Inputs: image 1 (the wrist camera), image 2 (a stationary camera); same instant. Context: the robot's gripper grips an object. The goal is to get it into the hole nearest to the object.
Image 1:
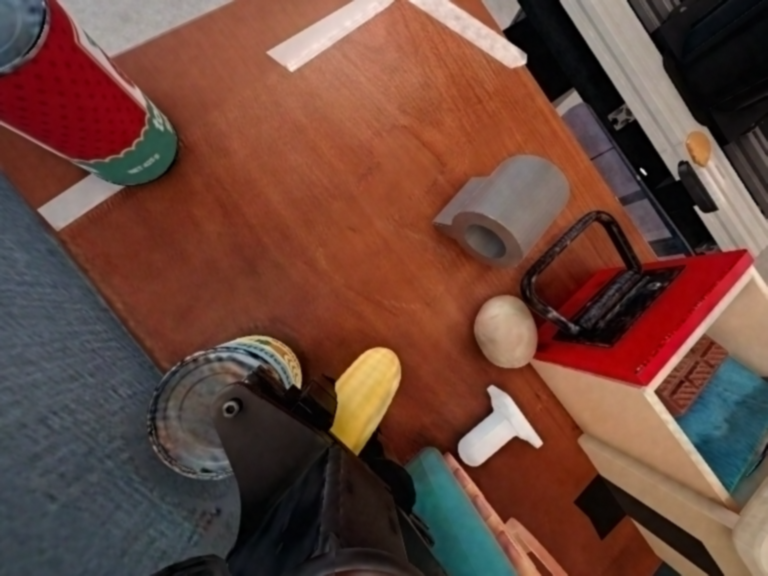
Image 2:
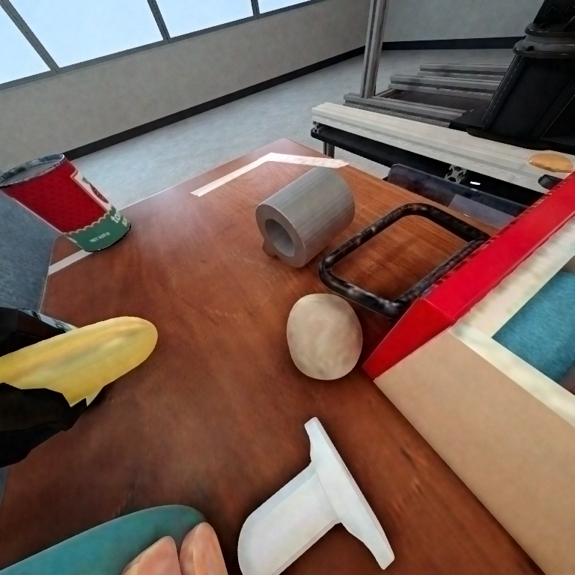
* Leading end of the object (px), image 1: [391, 352]
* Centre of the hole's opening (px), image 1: [483, 242]
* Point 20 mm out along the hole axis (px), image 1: [466, 263]
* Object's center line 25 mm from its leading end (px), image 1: [367, 386]
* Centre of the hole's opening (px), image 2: [279, 238]
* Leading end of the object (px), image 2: [156, 328]
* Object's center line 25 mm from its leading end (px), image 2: [100, 353]
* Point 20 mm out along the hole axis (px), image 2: [259, 254]
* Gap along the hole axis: 96.9 mm
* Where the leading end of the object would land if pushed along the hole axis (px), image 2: [278, 235]
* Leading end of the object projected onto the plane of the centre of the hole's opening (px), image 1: [485, 240]

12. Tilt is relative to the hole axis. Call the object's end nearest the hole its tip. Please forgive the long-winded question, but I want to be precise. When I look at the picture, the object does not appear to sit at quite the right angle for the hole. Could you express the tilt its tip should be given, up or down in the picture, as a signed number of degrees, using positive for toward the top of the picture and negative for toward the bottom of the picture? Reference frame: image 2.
+16°

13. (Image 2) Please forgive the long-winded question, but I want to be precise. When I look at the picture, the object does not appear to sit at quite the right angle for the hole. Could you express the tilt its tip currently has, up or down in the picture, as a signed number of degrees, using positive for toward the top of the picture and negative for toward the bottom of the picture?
-16°

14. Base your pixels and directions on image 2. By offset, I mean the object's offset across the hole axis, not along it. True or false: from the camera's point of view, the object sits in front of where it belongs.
True

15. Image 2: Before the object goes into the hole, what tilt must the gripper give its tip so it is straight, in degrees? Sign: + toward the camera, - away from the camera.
+15°

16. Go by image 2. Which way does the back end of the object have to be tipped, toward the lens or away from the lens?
Away from the lens

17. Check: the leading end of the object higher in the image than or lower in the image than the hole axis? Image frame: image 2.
Higher

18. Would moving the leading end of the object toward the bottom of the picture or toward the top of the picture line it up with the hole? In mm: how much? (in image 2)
2.5 mm down
